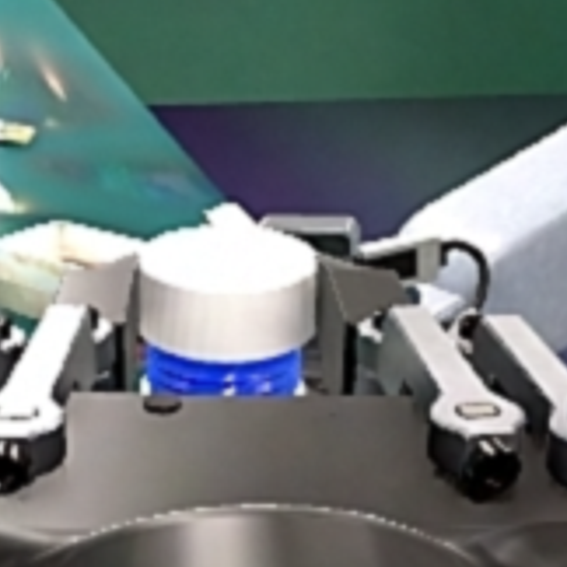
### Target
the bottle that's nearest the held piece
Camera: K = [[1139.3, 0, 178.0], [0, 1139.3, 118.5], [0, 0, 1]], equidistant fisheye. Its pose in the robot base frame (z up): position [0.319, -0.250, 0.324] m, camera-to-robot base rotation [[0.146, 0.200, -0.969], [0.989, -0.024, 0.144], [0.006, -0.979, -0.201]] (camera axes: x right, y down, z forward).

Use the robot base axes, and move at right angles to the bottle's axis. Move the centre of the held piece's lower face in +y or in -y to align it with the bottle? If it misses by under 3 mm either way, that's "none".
none
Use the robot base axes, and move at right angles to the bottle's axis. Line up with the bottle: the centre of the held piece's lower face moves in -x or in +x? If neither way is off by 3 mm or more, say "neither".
neither
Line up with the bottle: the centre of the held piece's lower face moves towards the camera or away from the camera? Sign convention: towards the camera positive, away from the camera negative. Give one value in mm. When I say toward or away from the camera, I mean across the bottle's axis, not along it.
-1.7
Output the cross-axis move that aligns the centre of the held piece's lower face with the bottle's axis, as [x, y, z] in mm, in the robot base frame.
[-1.7, 0.0, 0.0]
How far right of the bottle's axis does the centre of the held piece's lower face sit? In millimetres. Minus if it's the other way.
0.3
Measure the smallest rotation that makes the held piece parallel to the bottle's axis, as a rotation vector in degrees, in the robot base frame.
[0, -2, 0]
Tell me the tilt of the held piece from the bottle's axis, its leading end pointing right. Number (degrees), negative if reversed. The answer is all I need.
-0.1
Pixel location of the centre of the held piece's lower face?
(226, 323)
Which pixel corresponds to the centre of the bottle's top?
(224, 334)
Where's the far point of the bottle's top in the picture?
(224, 307)
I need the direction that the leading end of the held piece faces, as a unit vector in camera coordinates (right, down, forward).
[-0.01, 0.97, 0.23]
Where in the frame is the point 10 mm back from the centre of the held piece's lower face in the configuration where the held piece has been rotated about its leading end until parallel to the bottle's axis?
(227, 277)
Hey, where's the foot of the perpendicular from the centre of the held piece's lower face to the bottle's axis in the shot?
(224, 320)
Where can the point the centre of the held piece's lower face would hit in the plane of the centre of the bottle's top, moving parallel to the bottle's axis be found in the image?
(225, 337)
